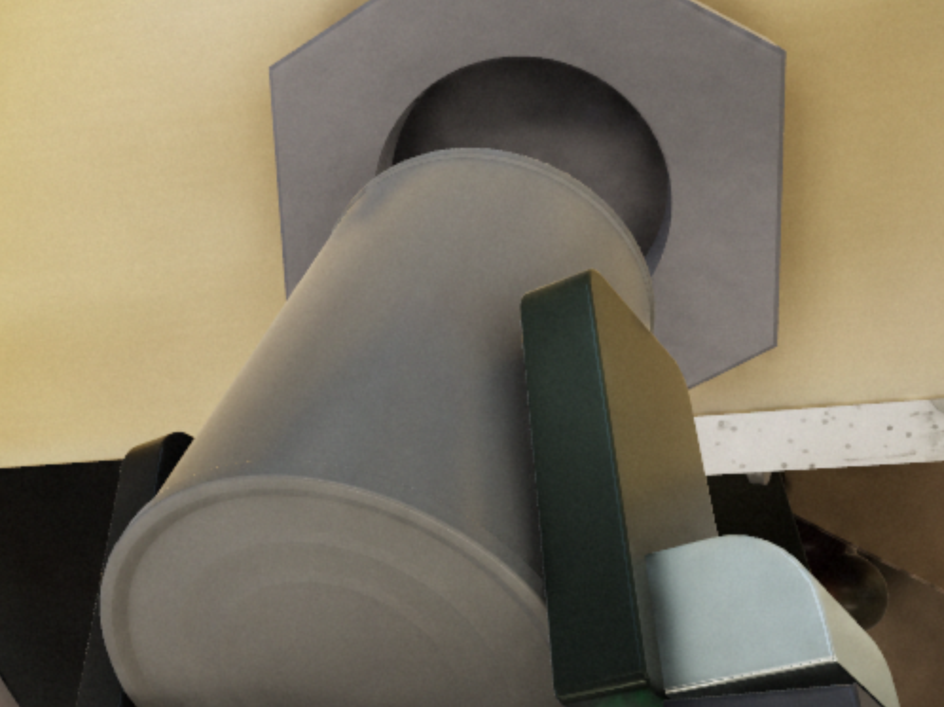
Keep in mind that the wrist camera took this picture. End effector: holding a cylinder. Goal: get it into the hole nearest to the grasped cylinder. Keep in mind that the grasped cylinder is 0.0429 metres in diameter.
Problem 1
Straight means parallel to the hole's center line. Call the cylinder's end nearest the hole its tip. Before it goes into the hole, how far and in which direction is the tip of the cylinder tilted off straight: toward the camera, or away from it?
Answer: 14° toward the camera

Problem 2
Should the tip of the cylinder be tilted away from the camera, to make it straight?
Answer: Yes

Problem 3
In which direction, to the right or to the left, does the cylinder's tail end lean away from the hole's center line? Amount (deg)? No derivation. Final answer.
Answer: 1° left

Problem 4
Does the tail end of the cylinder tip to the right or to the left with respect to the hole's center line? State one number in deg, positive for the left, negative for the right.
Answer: 1

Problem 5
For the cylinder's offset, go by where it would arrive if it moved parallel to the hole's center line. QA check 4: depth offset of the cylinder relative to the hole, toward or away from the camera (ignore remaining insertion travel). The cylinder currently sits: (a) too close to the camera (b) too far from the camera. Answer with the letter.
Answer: b

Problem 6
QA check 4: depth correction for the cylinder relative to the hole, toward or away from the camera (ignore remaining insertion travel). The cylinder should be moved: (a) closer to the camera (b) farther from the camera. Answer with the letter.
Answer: a
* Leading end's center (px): [484, 300]
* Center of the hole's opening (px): [518, 205]
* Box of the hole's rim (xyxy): [373, 56, 672, 346]
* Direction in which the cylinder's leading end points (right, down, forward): [0.27, -0.44, 0.86]

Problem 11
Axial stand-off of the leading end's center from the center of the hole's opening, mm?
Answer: Can't tell exactly from nearly end-on: probably 12 to 30 mm. A look from the side would settle it.
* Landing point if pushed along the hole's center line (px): [505, 243]
